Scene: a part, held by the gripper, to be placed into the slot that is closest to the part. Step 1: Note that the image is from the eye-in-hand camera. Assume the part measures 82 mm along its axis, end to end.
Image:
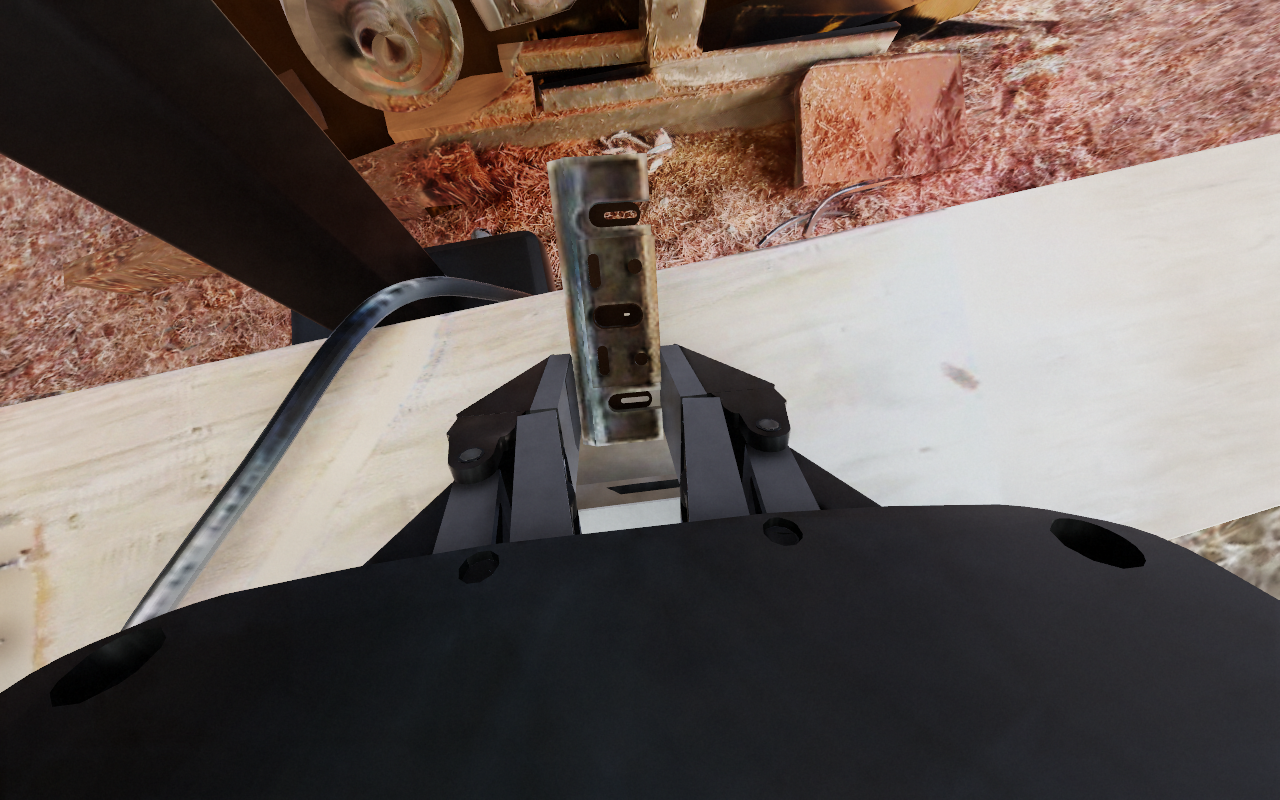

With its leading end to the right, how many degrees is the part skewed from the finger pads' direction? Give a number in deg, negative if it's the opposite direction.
0
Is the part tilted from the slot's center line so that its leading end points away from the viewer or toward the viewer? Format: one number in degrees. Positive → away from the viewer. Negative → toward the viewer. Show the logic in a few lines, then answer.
If it were straight, the part would be seen about 64° from end-on
It's seen about 66° from end-on
Its rear end leans 66 - 64 = 2° away from the viewer, so its leading end points toward the viewer
So: -2
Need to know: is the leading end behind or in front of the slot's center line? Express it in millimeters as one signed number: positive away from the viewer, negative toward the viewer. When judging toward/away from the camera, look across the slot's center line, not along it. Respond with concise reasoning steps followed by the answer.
Leading end at (623, 441), slot at (649, 486)
Gap along the axis ≈ 16.6 mm
Pushed straight in, it lands at (628, 485)
Its miss has a component of 3.0 px away from the viewer
Scale that way ≈ 1.61 px/mm
Offset = 3.0 / 1.61 = 1.9 mm
So: +1.9
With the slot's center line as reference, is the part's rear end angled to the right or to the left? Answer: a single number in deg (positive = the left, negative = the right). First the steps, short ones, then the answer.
Leading end at (623, 441)
50 mm back along its center line: (608, 283)
If it were straight, that would be at (606, 283)
The difference has a component of 1.8 px to the right
At about 3.5 px/mm, that's 1.8 / 3.5 = 0.5 mm
Its rear end leans asin(0.5 / 50) = 1° that way, so its leading end points to the left
So: -1
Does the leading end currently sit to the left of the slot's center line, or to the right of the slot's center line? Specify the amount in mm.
7.2 mm left
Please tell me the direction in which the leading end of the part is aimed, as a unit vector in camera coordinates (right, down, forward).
[0.07, 0.95, 0.31]
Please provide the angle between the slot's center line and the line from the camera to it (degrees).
57
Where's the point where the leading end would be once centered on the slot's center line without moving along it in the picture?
(645, 442)
